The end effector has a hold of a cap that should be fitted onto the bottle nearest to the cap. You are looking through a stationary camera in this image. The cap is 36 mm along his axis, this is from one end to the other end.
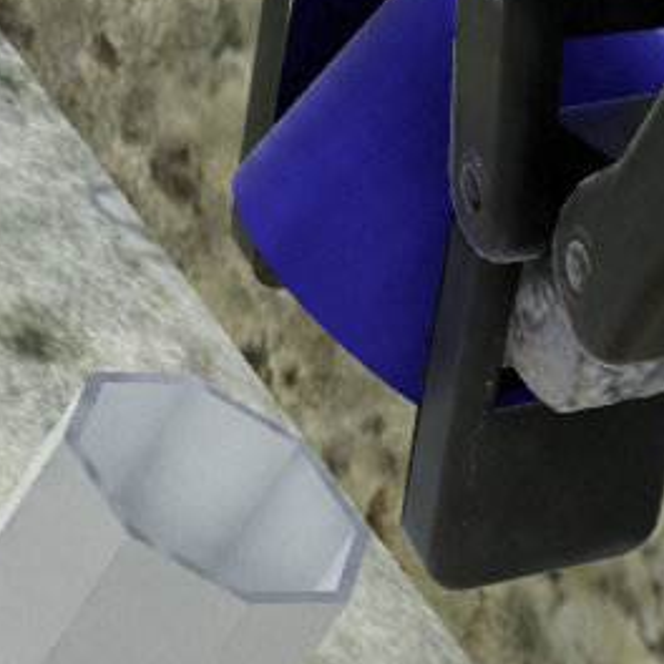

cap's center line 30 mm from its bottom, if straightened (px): (574,43)
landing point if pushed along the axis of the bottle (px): (278,484)
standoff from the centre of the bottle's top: 21 mm
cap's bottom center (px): (398,305)
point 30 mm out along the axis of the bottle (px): (389,231)
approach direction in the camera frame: [-0.52, 0.71, 0.47]
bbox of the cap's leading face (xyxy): [231, 159, 560, 454]
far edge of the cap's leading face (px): (429,249)
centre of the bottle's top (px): (220,486)
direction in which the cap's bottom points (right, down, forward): [-0.65, 0.70, 0.29]
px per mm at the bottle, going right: 11.6

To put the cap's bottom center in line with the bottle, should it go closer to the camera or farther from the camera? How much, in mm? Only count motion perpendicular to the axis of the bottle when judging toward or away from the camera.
closer, 6 mm

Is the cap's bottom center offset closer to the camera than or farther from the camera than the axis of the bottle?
farther

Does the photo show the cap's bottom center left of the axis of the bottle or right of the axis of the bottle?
right

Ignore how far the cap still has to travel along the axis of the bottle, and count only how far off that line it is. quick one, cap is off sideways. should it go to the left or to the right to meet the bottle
to the left
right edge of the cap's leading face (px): (558,442)

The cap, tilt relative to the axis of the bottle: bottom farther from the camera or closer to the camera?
closer

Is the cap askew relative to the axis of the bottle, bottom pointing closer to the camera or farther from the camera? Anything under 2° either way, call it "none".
closer

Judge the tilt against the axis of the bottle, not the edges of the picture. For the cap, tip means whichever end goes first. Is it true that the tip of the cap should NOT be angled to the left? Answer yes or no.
yes

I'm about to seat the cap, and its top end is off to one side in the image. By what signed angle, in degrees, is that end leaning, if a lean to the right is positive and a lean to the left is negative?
7°
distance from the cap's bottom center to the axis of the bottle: 7 mm
